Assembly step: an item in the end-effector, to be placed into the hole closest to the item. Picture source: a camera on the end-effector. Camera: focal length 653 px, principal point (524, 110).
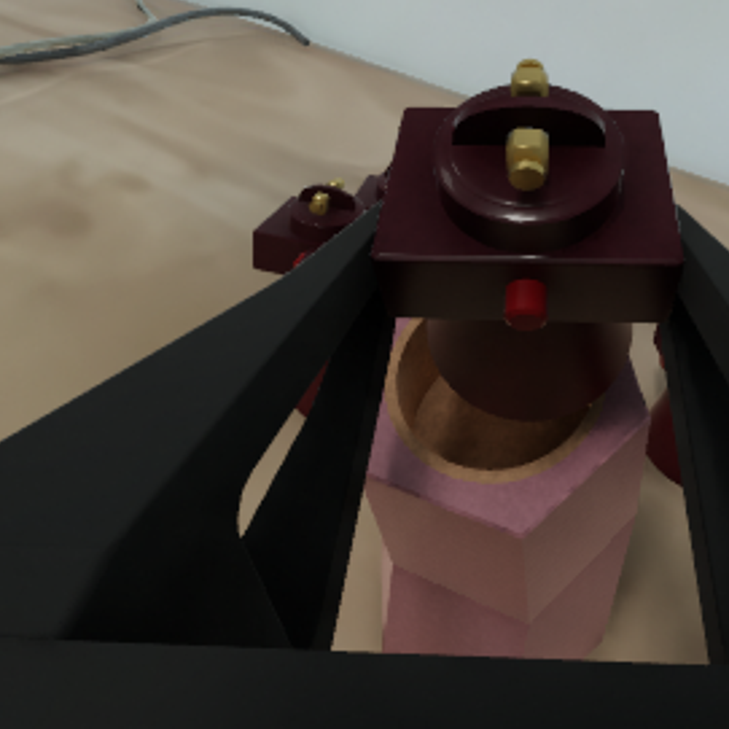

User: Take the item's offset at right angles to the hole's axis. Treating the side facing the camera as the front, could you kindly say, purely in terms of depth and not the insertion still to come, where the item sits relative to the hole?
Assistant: Behind it

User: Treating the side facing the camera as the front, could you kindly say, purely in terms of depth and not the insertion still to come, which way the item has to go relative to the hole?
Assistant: Toward the front

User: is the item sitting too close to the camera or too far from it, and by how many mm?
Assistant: too far from the camera, 2.3 mm

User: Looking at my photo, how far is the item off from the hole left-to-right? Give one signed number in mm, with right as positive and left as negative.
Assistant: +8.1 mm

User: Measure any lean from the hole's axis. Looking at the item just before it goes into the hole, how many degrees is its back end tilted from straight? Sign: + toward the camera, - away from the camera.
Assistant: +8°

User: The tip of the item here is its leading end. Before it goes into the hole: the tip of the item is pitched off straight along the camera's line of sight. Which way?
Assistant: Away from the lens

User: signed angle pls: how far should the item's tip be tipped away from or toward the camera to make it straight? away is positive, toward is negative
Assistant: -8°
